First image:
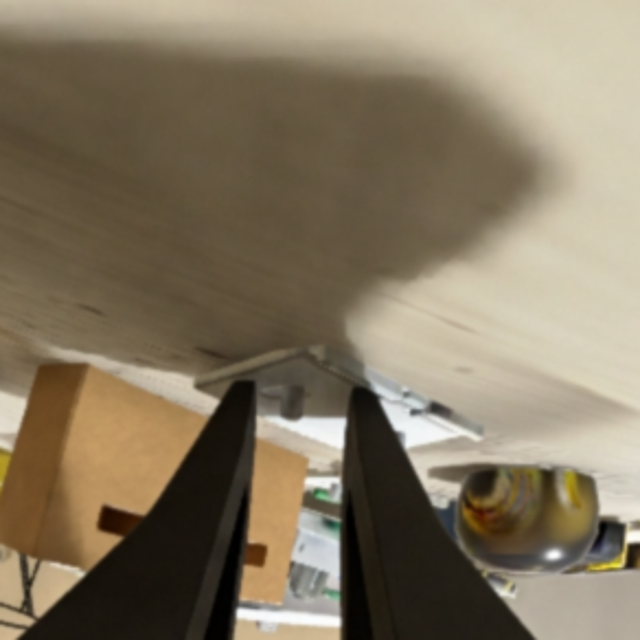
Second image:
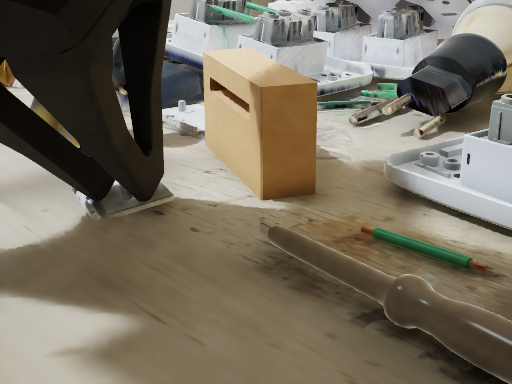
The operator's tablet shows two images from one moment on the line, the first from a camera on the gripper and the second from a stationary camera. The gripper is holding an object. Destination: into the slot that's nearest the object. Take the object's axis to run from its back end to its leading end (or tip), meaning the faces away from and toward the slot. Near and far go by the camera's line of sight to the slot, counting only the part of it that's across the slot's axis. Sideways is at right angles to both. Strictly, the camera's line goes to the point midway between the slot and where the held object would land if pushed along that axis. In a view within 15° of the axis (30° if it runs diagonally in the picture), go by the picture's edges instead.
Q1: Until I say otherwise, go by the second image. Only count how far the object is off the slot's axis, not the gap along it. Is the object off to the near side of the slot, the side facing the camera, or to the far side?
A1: near
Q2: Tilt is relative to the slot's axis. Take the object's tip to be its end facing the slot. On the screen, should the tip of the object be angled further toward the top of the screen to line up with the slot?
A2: No
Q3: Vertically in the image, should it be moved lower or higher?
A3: Higher
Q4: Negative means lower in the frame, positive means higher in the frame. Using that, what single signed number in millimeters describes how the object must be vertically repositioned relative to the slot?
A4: +25.0 mm
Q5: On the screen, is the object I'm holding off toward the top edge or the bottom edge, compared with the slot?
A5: bottom
